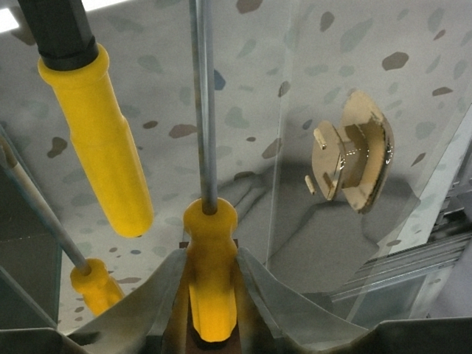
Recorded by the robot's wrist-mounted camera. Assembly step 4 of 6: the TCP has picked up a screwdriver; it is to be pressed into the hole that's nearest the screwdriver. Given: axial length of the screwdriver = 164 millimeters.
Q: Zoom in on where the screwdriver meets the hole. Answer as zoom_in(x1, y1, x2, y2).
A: zoom_in(120, 174, 300, 354)
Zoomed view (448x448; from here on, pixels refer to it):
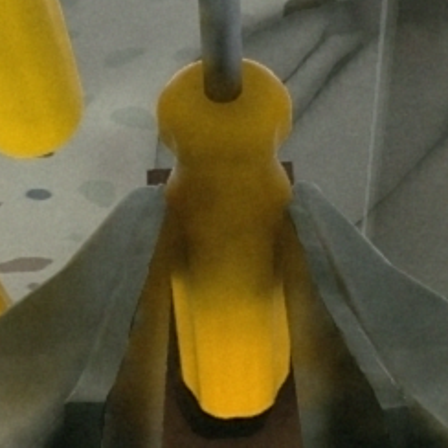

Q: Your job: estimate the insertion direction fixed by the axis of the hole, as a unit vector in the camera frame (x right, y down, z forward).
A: [-0.02, 0.66, 0.75]

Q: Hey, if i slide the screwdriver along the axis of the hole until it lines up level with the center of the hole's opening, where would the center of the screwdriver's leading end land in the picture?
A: (236, 383)

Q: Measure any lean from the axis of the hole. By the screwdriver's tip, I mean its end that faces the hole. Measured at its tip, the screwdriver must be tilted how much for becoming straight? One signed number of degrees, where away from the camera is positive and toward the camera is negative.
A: +9°

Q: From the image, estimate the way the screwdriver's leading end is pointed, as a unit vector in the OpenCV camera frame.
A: [-0.01, 0.77, 0.64]

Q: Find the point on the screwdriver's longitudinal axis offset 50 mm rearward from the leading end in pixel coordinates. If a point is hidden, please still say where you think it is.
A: (227, 183)

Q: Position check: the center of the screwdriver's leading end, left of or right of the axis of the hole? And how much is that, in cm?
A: right, 0.18 cm

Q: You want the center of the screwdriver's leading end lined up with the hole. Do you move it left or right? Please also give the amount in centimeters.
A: left, 0.18 cm

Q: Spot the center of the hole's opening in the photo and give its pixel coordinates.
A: (226, 385)

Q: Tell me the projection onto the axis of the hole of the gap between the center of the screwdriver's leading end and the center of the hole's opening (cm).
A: 0.41 cm

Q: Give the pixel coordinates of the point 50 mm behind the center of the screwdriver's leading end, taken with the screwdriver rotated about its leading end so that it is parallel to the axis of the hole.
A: (227, 231)

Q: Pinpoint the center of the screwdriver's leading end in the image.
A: (236, 374)
